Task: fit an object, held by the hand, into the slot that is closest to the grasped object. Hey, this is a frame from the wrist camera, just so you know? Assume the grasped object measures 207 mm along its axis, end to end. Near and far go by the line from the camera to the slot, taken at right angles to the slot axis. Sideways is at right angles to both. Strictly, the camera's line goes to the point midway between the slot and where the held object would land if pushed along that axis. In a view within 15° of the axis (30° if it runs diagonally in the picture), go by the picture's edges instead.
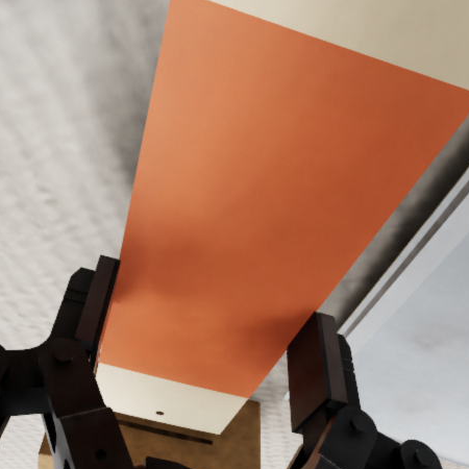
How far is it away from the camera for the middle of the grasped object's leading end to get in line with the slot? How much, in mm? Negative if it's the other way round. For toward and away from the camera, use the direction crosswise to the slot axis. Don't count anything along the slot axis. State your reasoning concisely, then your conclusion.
Leading end at (155, 420), slot at (150, 429)
Gap along the axis ≈ 16.3 mm
Pushed straight in, it lands at (149, 434)
Its miss has a component of 4.9 px nearer to the camera
Scale that way ≈ 1.66 px/mm
Offset = 4.9 / 1.66 = 3.0 mm
So: 3.0
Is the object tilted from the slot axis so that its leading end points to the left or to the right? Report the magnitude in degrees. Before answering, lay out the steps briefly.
Leading end at (155, 420)
50 mm back along its center line: (181, 365)
If it were straight, that would be at (183, 366)
The difference has a component of 1.3 px to the left
At about 2.41 px/mm, that's 1.3 / 2.41 = 0.5 mm
Its tail end leans asin(0.5 / 50) = 1° that way, so its leading end points to the right
So: right, 1°
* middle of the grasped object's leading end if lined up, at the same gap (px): (157, 415)
